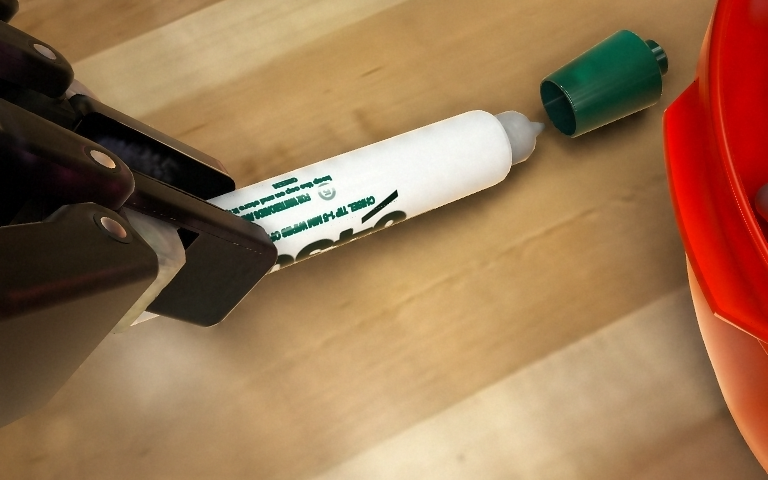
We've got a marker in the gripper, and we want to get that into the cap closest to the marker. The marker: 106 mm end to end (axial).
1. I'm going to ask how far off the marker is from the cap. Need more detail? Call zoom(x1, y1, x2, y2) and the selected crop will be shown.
zoom(350, 0, 620, 270)
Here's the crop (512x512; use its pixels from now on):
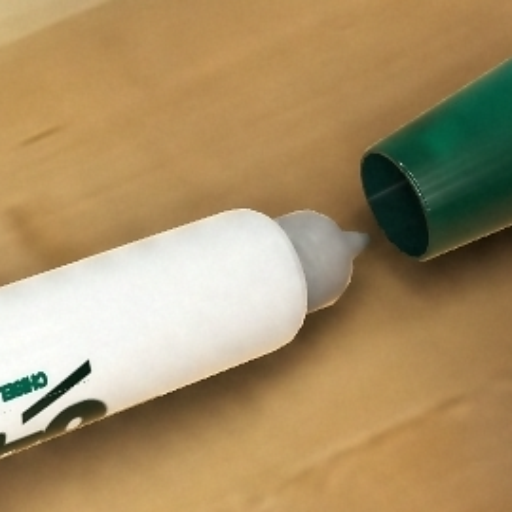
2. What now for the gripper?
Swing the marker's tail end 6.3° toward the bottom of the picture and 13.2° to the far side, pivoting on its leading end. Shift the marker 2.0 mm toward the top of the picture and 1.4 mm to the near side. Then guide it straight in.
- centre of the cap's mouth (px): (394, 205)
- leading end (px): (366, 238)
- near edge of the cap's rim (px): (416, 193)
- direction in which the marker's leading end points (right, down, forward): [0.86, -0.34, 0.39]
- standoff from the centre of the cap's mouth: 4.5 mm
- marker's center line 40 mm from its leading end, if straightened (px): (81, 387)
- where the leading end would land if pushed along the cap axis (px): (398, 222)
